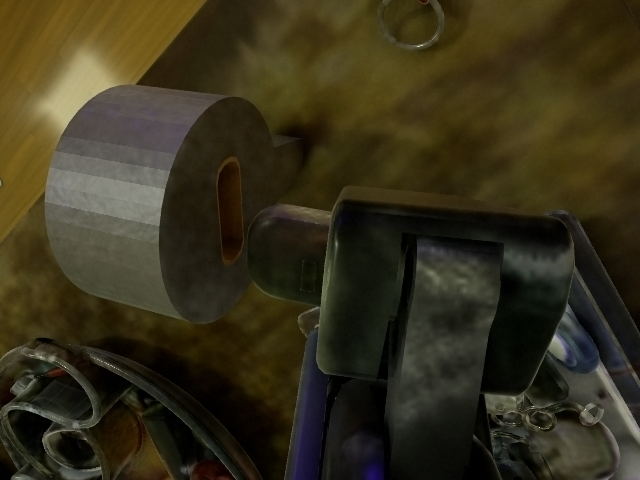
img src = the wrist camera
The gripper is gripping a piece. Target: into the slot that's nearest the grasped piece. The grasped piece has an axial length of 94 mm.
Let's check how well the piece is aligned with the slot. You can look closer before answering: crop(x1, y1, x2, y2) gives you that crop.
crop(150, 60, 450, 360)
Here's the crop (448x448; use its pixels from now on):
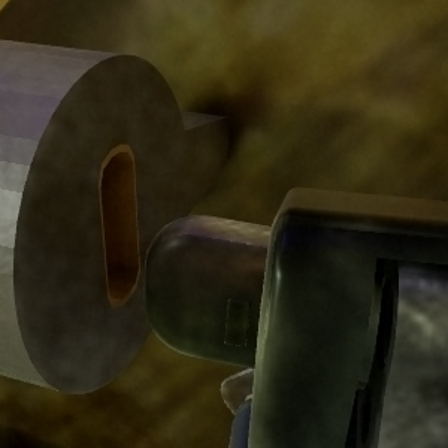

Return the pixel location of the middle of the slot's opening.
[121, 229]

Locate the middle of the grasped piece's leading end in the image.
[146, 278]

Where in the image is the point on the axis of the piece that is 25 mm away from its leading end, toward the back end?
[248, 297]

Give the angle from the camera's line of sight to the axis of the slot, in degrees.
63 degrees

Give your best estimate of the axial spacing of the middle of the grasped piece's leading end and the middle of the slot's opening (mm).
11 mm

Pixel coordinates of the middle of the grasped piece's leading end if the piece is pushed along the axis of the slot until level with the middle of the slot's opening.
[106, 269]

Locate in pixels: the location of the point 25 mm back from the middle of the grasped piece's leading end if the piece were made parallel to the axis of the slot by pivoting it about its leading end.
[244, 299]

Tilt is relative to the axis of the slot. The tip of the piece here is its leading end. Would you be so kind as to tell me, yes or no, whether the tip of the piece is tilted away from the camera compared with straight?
No

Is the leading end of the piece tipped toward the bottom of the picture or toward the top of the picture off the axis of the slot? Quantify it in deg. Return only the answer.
down, 1 degree

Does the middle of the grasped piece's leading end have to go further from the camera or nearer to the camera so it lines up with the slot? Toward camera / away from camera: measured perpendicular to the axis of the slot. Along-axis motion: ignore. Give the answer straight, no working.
further

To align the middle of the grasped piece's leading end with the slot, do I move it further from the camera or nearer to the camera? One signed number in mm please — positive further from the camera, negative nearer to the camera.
3

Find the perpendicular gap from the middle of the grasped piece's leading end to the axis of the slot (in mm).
11 mm
